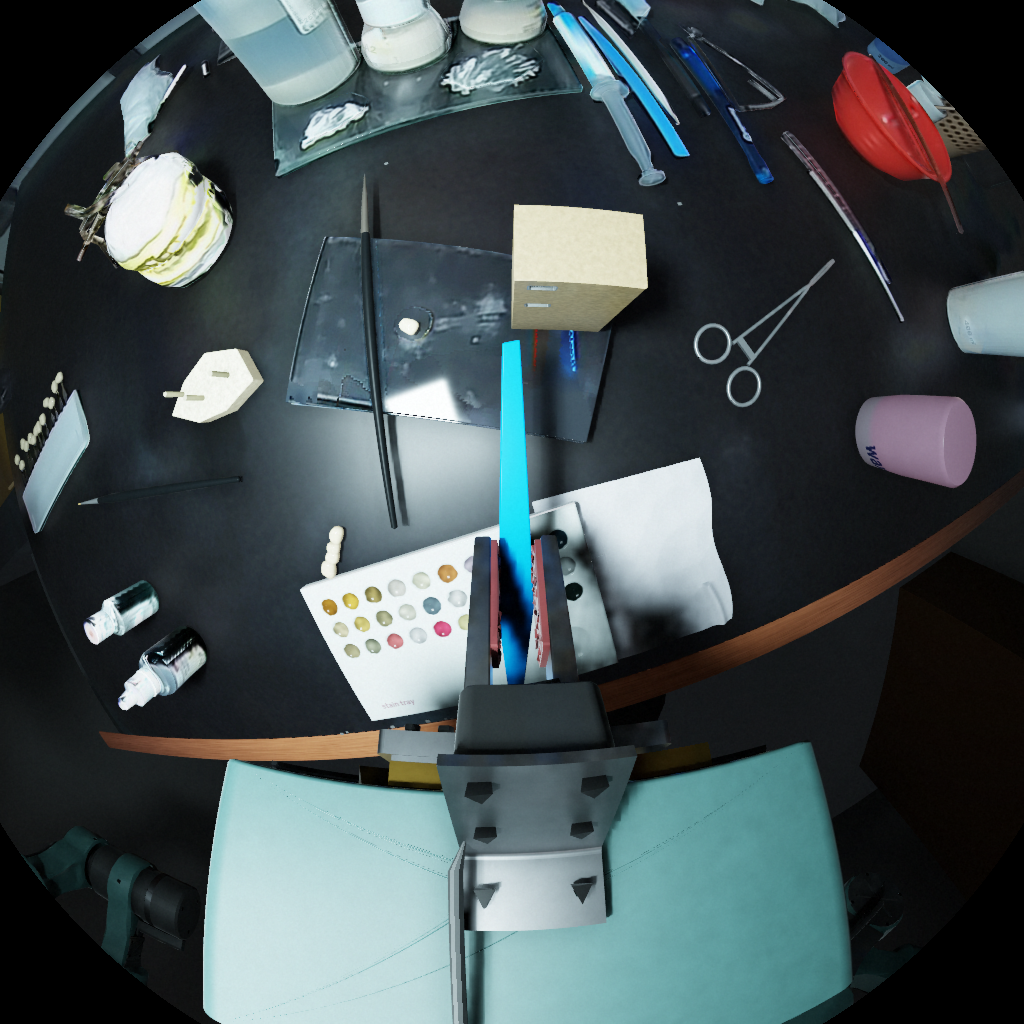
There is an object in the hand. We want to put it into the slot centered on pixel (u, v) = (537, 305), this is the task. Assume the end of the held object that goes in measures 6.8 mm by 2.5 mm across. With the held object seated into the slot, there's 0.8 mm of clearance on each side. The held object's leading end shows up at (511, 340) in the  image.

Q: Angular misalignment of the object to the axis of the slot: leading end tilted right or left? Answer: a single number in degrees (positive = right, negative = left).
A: -1
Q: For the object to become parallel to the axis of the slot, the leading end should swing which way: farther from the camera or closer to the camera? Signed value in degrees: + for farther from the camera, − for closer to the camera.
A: -1
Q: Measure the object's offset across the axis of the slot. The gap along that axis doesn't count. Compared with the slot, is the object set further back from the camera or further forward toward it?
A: Further forward
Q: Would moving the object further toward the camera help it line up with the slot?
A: No
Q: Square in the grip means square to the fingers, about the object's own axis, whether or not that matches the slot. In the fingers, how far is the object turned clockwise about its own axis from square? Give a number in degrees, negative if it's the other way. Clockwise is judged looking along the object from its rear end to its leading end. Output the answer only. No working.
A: 0
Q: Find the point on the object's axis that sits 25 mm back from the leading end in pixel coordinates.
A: (512, 413)
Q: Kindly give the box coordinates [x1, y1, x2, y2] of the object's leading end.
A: [502, 339, 520, 341]
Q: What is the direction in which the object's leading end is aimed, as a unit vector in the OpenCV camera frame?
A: [-0.02, -0.98, -0.22]
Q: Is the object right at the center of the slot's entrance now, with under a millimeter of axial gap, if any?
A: No
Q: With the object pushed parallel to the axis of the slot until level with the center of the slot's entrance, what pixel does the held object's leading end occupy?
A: (511, 303)
